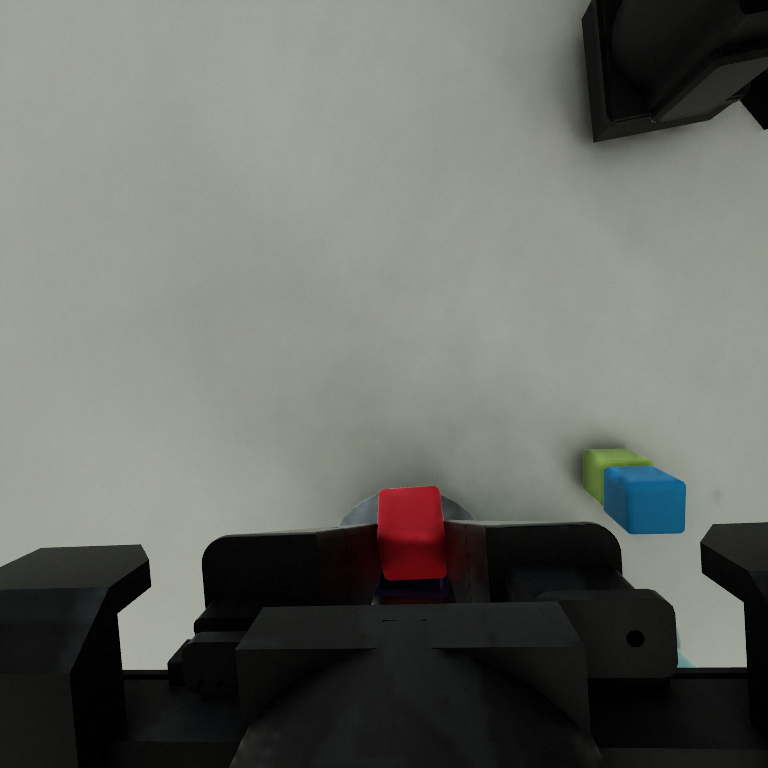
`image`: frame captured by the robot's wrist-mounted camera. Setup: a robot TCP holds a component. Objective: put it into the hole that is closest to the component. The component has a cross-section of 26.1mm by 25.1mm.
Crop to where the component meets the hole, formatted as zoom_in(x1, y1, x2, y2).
zoom_in(360, 490, 500, 630)
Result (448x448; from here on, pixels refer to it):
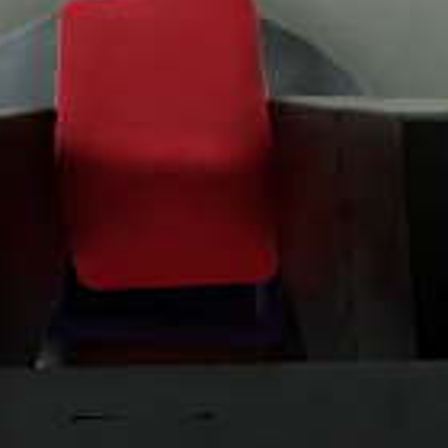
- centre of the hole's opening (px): (159, 214)
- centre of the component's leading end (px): (173, 198)
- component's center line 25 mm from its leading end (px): (159, 74)
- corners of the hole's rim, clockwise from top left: (66, 117), (255, 124), (267, 326), (51, 315)
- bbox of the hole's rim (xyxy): [51, 117, 267, 326]
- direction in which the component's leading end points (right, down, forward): [0.11, 0.83, 0.54]
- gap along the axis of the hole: 5.0 mm
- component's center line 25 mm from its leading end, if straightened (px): (176, 83)
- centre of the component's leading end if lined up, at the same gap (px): (159, 194)
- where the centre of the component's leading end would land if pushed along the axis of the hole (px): (173, 218)

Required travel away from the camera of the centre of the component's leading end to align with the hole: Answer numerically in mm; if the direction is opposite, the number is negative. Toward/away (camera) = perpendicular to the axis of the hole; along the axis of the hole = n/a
0.4

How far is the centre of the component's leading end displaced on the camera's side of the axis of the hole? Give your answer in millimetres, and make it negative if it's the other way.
0.4

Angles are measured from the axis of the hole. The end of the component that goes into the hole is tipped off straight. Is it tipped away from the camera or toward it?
toward

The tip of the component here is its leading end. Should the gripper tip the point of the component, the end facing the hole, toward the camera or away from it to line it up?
Away from it

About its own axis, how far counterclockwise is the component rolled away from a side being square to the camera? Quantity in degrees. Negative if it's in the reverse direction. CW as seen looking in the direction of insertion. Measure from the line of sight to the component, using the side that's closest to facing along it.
-3

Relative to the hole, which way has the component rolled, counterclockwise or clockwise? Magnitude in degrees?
counterclockwise, 3 degrees

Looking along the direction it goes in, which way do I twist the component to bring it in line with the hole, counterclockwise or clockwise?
Twist it 3° clockwise.

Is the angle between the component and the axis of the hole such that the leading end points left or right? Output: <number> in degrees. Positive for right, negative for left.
5

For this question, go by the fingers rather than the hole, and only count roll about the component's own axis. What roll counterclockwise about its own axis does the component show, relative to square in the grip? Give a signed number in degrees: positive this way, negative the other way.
1
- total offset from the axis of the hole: 1.9 mm
